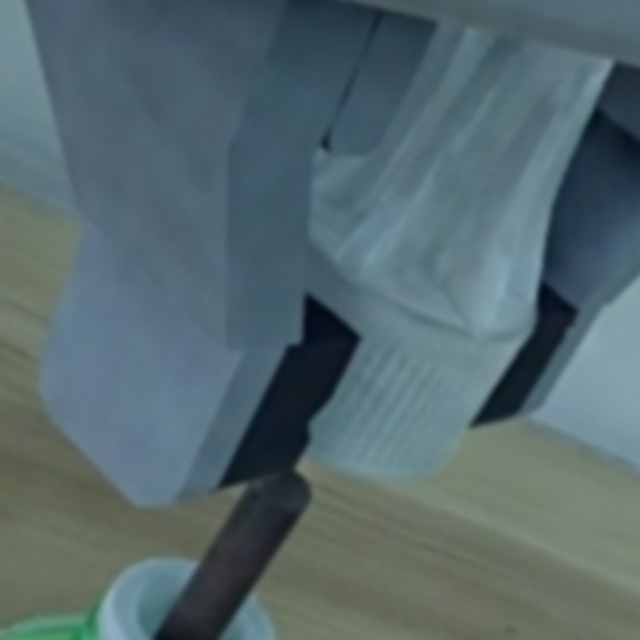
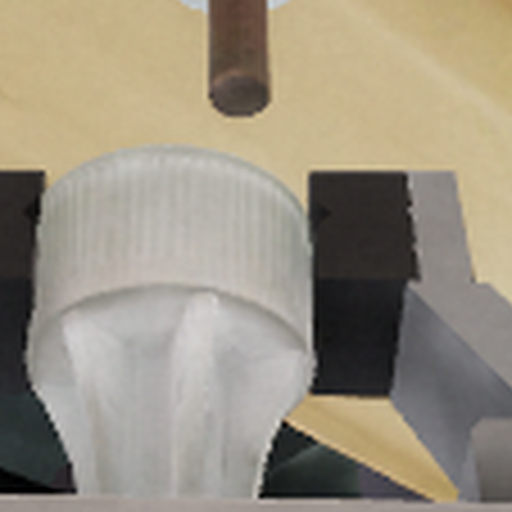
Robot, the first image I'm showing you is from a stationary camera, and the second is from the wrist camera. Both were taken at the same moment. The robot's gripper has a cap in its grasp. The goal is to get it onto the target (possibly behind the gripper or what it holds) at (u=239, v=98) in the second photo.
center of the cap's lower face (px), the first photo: [325, 379]
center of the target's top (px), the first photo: [285, 482]
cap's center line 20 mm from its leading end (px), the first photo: [424, 215]
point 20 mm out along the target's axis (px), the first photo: [372, 347]
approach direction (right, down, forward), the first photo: [-0.55, 0.67, 0.49]
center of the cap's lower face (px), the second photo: [170, 234]
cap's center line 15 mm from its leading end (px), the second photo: [169, 353]
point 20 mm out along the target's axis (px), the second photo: [243, 240]
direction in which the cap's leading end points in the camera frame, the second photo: [0.04, -0.75, 0.67]
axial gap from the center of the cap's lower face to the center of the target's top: 18.0 mm
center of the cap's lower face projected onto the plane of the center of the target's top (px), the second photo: [172, 108]
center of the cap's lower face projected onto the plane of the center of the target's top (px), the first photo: [246, 505]

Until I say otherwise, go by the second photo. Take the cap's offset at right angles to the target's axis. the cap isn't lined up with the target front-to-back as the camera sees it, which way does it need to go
forward, toward the camera

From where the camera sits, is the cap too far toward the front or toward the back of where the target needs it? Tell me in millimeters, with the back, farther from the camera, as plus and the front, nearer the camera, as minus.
+1.5 mm
